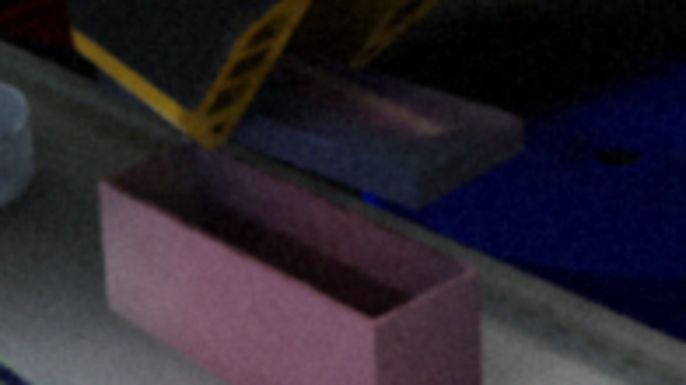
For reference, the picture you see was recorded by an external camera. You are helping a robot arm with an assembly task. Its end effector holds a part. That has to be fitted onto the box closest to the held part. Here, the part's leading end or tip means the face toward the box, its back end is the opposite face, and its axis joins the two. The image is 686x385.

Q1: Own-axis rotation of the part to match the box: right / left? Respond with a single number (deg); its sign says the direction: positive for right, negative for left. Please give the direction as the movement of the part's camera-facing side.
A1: -4
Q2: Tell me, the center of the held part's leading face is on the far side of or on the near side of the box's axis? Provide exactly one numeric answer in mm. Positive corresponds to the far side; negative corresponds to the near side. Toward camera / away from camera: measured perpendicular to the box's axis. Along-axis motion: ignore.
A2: 3
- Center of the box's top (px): (275, 221)
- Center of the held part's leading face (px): (298, 118)
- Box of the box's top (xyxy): [94, 137, 483, 328]
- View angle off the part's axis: 66 deg
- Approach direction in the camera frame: [0.07, 0.97, 0.25]
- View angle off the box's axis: 62 deg
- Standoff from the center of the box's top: 24 mm
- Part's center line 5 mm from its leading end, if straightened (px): (297, 98)
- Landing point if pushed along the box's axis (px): (302, 215)
